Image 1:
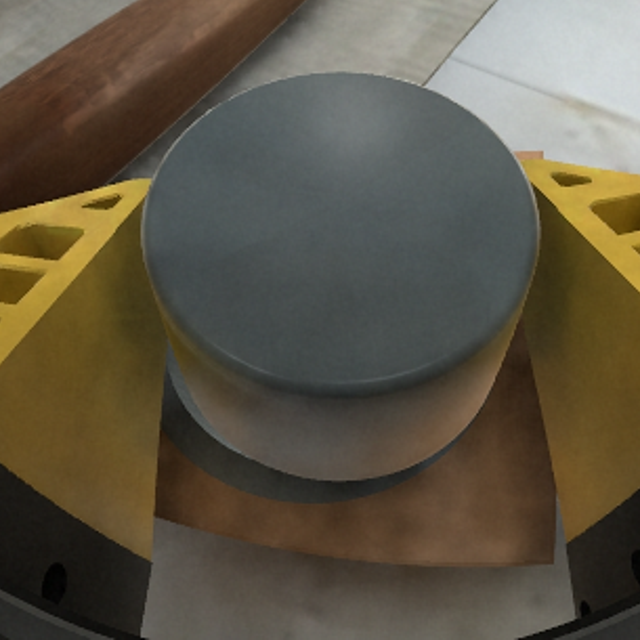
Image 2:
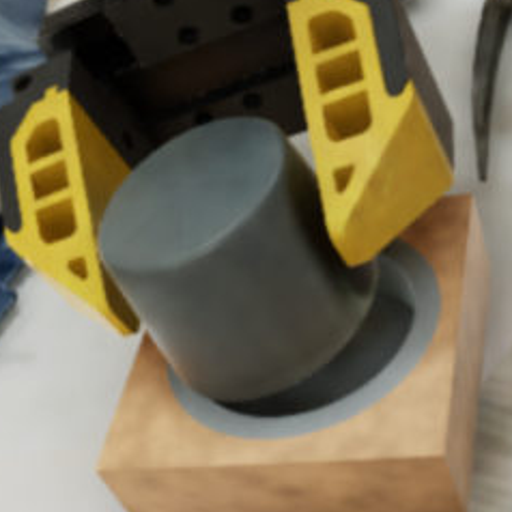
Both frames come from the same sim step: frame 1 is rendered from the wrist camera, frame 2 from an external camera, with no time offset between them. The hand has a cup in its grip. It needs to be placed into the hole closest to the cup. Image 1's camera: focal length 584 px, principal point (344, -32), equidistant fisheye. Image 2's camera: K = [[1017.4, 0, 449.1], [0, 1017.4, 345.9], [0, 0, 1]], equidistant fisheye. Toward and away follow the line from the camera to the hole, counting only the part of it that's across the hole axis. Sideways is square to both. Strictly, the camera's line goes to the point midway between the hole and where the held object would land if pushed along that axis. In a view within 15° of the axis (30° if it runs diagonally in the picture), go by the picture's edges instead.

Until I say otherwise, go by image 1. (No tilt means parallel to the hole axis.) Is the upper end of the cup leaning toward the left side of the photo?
No
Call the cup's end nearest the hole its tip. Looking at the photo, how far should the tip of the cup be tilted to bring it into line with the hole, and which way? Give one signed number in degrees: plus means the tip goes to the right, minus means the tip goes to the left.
9°
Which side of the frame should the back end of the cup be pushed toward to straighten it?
Left
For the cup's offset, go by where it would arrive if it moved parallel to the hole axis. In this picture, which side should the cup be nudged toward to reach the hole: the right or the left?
It should be nudged toward the left.
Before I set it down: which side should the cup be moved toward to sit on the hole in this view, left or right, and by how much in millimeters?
Left, 4 millimeters
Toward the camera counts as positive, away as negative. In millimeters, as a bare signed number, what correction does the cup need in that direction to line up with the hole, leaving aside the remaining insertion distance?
-6
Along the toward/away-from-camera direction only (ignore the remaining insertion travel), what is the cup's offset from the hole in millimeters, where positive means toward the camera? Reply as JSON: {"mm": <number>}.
{"mm": 6}
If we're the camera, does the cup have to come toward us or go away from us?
away from us
